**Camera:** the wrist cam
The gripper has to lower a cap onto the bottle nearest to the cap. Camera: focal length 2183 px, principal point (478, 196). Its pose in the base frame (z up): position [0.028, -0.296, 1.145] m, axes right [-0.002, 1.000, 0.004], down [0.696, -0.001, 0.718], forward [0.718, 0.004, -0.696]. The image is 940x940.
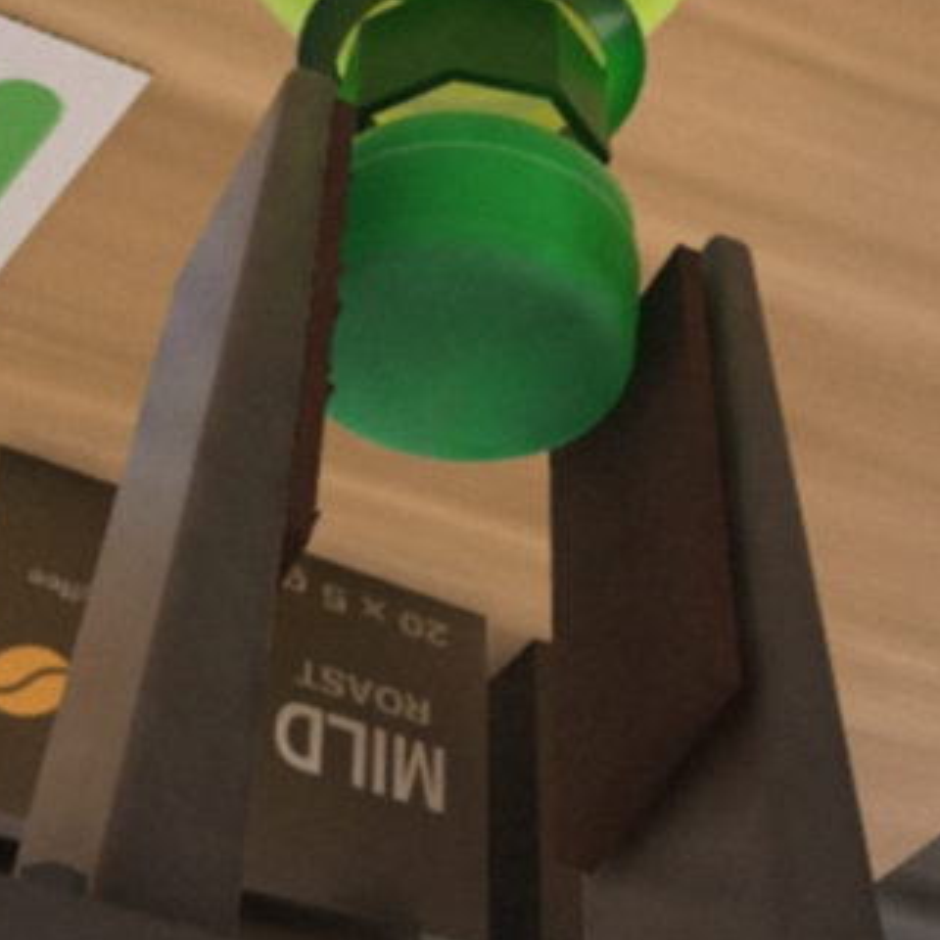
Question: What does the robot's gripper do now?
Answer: Swing the cap's tail end 4 deg right, pivoting on its leading end. Move the cap 2 mm to the near side. Then slide it straight on.
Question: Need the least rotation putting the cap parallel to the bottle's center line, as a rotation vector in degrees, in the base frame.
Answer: [-4, -1, 0]
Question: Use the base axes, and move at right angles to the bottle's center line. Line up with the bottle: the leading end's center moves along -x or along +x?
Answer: -x
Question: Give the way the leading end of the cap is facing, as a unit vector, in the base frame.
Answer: [-0.01, 0.07, -1.00]
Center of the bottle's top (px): (470, 171)
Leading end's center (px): (469, 229)
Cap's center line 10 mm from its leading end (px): (460, 317)
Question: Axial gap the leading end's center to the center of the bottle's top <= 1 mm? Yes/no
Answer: No
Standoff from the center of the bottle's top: 5 mm
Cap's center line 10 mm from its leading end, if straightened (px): (469, 316)
